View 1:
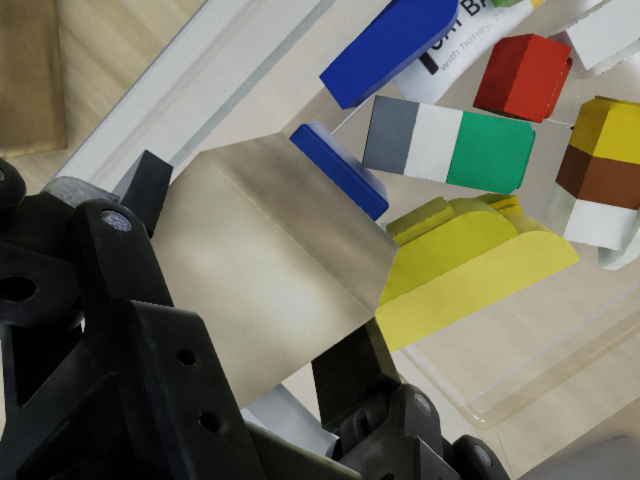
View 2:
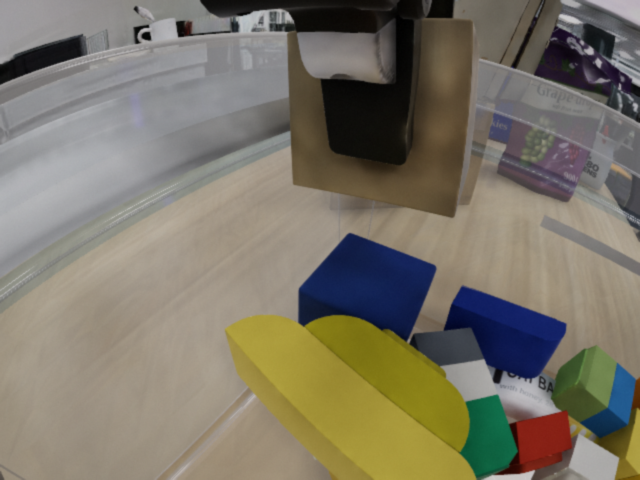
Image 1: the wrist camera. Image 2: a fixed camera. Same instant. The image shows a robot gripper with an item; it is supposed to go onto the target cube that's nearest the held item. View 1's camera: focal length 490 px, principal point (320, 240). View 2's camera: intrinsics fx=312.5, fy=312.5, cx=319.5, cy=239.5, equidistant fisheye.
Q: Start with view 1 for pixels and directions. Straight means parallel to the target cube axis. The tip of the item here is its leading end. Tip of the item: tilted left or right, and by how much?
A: Right by 9°
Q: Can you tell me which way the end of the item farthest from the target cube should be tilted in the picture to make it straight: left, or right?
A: Right
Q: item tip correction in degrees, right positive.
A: -9
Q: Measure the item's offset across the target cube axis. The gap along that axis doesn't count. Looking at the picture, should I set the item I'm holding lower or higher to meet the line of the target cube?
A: higher
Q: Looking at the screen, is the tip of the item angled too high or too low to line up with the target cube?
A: Too high
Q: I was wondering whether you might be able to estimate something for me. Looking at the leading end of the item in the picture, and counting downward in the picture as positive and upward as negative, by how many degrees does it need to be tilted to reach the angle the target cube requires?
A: +4°
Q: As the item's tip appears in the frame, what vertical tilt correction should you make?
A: Tip tilted down
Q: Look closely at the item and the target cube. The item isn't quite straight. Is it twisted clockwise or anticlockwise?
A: clockwise
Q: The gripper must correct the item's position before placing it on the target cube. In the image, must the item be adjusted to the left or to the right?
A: To the right
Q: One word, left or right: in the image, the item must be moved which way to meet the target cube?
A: right
